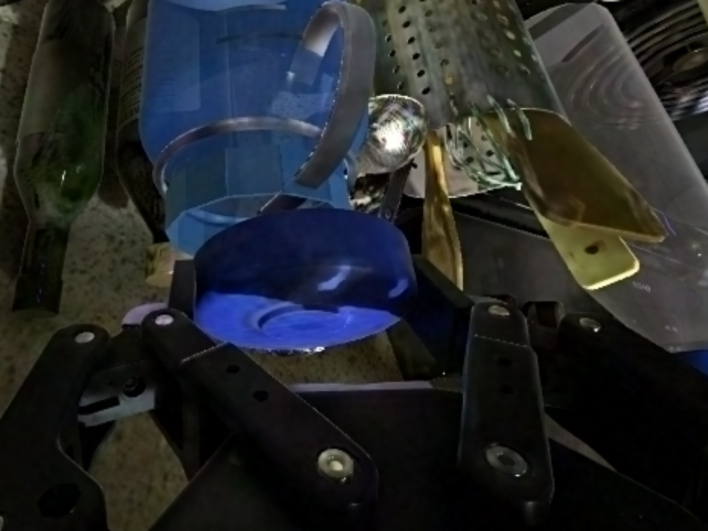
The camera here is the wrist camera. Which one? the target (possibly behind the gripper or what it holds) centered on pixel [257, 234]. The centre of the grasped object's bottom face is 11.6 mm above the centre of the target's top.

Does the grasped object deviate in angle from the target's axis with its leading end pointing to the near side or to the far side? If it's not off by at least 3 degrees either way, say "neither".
Far side
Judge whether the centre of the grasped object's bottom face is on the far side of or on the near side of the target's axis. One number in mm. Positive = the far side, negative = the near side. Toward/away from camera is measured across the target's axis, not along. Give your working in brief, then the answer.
Leading end at x=298, y=262, target at x=257, y=234
Gap along the axis ≈ 11.6 mm
Pushed straight on, it lands at x=294, y=231
Its miss has a component of 0.3 px to the near side
Scale that way ≈ 1.04 px/mm
Offset = 0.3 / 1.04 = 0.3 mm
So: -0.3
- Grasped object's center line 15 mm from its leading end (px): x=303, y=302
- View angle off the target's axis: 68 degrees
